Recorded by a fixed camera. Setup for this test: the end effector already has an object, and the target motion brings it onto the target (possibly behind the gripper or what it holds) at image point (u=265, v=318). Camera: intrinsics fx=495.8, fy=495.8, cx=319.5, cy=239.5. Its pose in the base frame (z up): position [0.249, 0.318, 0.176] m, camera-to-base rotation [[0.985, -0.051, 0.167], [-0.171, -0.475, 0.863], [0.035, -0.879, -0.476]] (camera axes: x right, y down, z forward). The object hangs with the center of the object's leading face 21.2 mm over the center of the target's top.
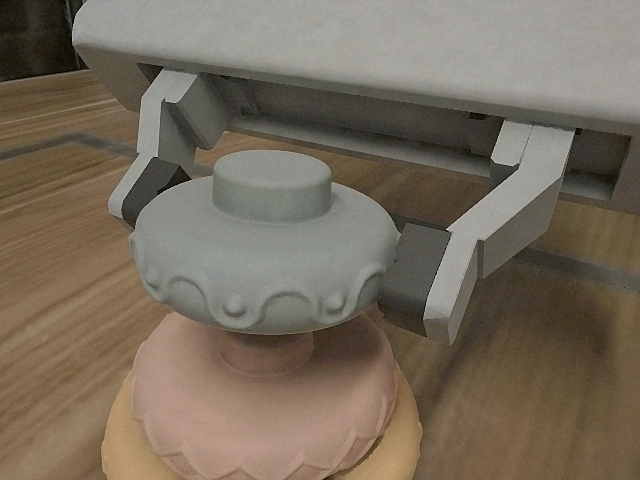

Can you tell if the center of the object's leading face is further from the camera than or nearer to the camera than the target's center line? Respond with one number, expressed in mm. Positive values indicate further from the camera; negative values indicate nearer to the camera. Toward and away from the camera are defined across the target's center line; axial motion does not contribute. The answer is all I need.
-9.5
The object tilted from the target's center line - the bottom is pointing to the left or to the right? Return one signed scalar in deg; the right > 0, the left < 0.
-3
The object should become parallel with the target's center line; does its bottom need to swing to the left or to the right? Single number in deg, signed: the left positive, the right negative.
-3
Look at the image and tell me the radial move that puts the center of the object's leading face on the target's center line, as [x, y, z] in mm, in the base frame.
[-0.4, 9.6, 0.0]
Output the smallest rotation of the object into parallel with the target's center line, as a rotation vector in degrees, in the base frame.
[3, -3, 0]
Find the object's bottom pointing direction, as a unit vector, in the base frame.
[-0.06, -0.06, -1.00]
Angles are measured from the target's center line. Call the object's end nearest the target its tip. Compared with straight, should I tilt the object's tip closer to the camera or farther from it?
Farther from the camera.
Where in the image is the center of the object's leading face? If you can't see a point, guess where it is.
(269, 271)
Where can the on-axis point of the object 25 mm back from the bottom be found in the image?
(273, 171)
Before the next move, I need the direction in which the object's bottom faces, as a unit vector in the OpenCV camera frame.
[-0.08, 0.91, 0.41]
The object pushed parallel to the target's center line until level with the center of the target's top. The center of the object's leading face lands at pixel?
(270, 340)
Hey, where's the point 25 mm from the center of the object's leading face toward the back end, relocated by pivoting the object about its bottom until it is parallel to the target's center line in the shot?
(267, 173)
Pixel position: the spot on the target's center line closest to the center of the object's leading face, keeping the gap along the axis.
(264, 252)
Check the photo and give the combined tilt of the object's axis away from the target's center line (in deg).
5 deg
